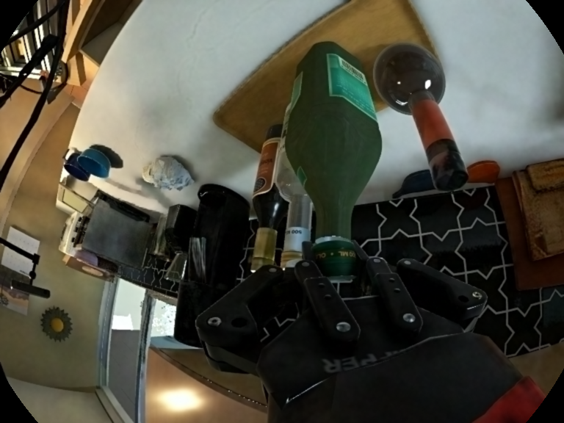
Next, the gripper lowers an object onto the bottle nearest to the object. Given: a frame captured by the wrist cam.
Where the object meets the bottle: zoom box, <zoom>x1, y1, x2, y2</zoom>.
<zoom>280, 200, 380, 300</zoom>
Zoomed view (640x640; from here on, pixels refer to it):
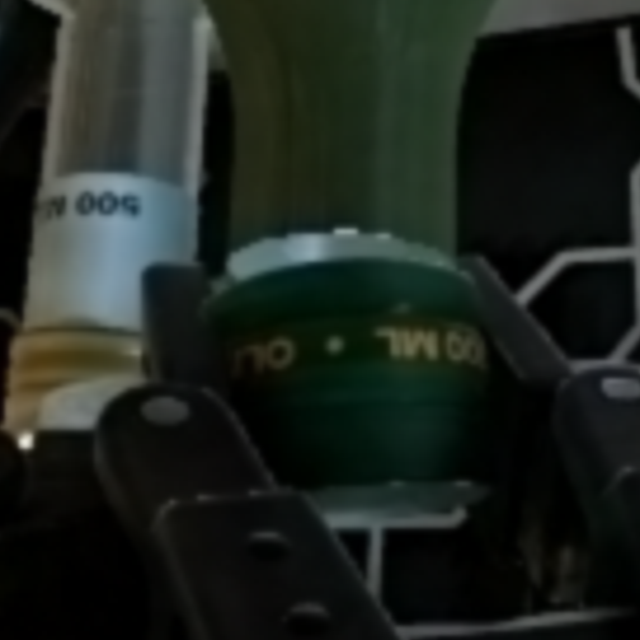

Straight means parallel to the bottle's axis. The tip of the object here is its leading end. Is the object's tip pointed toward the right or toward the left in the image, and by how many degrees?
Toward the left, 7°

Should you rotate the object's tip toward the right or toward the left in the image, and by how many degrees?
Toward the right, 7°

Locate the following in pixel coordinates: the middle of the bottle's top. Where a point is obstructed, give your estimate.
(341, 270)

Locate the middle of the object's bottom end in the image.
(338, 298)

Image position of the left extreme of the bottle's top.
(226, 266)

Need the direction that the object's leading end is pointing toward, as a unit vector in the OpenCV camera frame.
[0.00, -0.90, 0.44]

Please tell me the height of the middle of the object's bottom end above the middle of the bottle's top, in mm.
3.3 mm

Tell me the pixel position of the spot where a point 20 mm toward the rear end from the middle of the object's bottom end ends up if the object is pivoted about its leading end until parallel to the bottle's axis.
(329, 478)

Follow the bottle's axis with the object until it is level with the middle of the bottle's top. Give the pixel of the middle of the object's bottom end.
(339, 269)
